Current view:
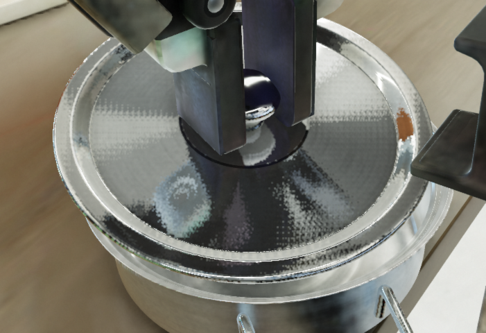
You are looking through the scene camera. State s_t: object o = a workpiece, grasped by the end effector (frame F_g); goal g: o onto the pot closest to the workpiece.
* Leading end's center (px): (243, 126)
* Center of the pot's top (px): (263, 162)
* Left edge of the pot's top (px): (80, 172)
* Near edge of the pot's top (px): (273, 303)
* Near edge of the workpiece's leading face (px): (247, 286)
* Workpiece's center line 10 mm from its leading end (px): (245, 98)
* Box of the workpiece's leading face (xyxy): [54, 8, 432, 286]
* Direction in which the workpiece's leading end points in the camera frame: [-0.03, 0.65, 0.76]
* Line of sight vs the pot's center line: 51°
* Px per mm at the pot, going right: 3.7
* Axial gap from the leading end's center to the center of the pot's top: 10.8 mm
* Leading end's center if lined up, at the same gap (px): (262, 129)
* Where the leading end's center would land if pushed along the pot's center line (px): (245, 158)
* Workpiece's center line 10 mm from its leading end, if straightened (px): (241, 94)
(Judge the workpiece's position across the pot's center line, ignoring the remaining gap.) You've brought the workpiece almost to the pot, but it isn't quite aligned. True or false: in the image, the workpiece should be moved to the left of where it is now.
False
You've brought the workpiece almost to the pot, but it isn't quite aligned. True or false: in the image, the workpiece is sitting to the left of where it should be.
True
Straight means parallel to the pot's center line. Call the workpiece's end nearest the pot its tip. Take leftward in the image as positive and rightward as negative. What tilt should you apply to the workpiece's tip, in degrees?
-6°
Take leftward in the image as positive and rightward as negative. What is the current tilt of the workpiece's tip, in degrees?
6°
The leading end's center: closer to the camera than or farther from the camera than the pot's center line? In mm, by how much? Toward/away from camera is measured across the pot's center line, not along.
2.1 mm farther
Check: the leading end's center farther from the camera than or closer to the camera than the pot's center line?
Farther
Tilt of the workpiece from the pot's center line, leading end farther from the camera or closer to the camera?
Farther
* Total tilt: 12°
